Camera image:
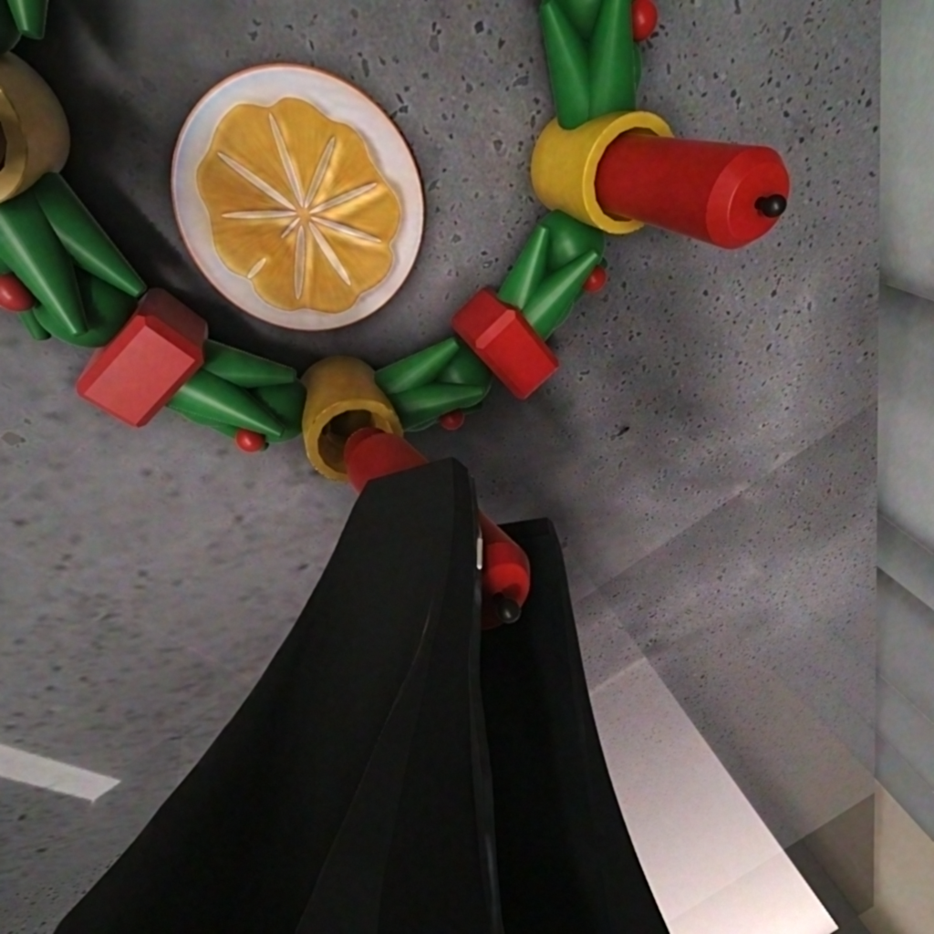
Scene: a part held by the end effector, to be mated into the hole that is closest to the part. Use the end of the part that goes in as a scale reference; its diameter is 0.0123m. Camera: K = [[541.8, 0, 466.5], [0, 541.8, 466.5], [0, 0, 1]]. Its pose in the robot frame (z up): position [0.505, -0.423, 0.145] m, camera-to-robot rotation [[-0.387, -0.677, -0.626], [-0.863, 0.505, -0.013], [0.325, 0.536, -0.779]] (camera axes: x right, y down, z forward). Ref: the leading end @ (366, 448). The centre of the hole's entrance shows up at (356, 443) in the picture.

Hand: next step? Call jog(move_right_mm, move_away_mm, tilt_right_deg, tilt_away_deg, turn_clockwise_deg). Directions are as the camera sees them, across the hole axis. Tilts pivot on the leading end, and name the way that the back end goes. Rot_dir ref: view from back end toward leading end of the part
jog(-1.9, 0.0, -10, 5, 0)
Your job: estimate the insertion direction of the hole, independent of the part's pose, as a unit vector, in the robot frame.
[0.00, 0.00, -1.00]
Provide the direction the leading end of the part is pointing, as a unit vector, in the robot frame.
[-0.04, 0.20, -0.98]
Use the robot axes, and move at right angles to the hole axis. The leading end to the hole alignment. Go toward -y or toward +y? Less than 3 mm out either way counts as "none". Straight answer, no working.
none
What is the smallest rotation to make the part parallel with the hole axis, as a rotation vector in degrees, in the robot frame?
[-11, -2, 0]
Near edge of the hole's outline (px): (345, 411)
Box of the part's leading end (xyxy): [341, 425, 390, 471]
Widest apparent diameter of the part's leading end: 50 px
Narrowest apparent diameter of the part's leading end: 44 px
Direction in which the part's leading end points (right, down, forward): [-0.47, -0.40, 0.78]
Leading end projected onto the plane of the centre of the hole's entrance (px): (363, 440)
